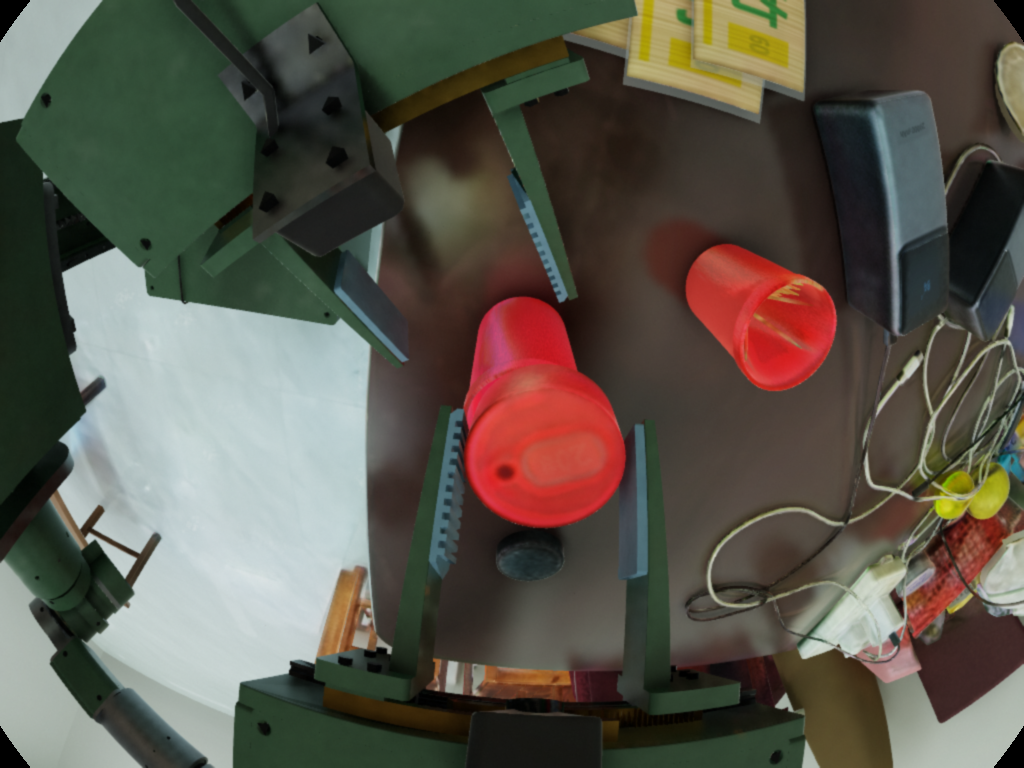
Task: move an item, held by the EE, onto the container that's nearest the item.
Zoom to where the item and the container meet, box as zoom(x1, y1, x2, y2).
zoom(420, 270, 670, 520)
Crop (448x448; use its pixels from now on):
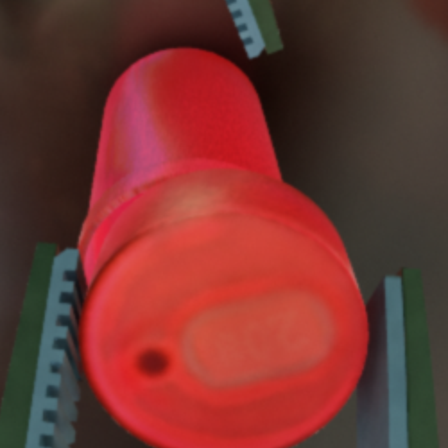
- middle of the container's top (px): [192, 278]
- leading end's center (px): [222, 292]
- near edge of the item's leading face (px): [214, 168]
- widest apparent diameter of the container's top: 233 px
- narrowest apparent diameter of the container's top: 188 px
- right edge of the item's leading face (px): [351, 283]
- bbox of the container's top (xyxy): [75, 175, 308, 364]
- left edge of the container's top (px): [75, 287]
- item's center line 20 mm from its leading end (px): [223, 342]
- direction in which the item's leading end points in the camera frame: [0.06, -0.33, 0.94]
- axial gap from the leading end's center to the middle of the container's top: 5 mm
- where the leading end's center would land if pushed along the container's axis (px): [221, 276]
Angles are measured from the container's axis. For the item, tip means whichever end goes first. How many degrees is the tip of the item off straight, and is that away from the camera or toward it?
11.8°, away from the camera
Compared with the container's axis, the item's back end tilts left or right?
left
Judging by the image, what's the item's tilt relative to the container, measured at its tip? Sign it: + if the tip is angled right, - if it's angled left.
2.7°
